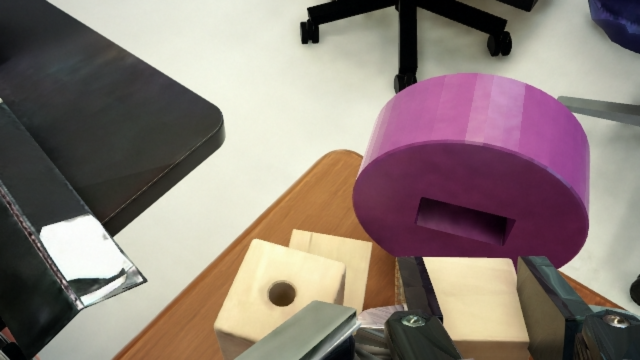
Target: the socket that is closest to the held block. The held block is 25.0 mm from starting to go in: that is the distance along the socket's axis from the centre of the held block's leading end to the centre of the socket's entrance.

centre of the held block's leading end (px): (457, 272)
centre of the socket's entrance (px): (463, 221)
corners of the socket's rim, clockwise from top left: (421, 196), (516, 219), (503, 246), (413, 224)
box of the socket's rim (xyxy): [413, 196, 516, 246]
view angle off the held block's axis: 51 degrees
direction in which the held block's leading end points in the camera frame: [0.03, -0.66, 0.75]
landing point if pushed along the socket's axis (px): (468, 208)
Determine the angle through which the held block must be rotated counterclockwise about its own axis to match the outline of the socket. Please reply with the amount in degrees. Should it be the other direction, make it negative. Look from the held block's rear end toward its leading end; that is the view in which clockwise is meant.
-4
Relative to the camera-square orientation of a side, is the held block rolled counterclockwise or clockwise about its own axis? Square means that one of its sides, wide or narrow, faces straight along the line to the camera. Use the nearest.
clockwise
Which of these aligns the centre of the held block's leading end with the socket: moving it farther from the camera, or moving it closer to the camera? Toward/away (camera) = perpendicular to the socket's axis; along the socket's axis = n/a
farther
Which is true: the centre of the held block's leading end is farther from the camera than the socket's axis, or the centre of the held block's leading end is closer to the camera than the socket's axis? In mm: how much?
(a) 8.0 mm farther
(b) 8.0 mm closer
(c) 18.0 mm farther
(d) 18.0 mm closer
b
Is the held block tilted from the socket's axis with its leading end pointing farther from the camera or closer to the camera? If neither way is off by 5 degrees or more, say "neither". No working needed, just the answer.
farther
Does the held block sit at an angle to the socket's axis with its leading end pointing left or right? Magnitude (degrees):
left, 15 degrees
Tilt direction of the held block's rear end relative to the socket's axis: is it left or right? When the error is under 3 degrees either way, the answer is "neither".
right
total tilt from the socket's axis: 18 degrees
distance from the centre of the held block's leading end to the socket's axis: 8.1 mm
